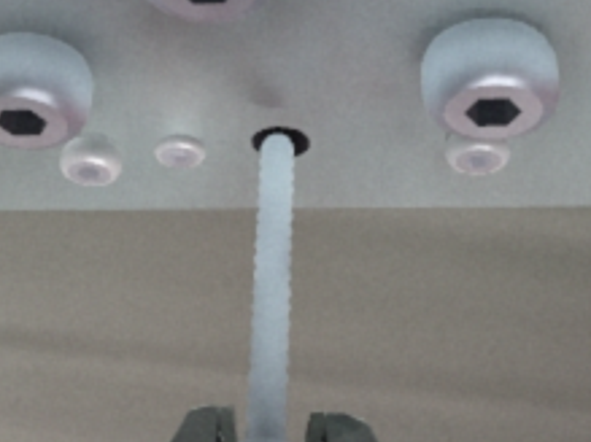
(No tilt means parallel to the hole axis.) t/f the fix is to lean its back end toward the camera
false

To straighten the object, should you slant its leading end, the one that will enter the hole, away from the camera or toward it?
toward

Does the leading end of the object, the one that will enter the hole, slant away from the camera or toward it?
away

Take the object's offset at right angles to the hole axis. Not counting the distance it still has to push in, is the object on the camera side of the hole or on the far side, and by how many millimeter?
On the camera side, 8 mm.

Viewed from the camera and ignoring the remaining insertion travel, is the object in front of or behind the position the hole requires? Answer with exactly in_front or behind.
in_front

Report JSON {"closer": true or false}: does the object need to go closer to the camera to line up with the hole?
{"closer": false}
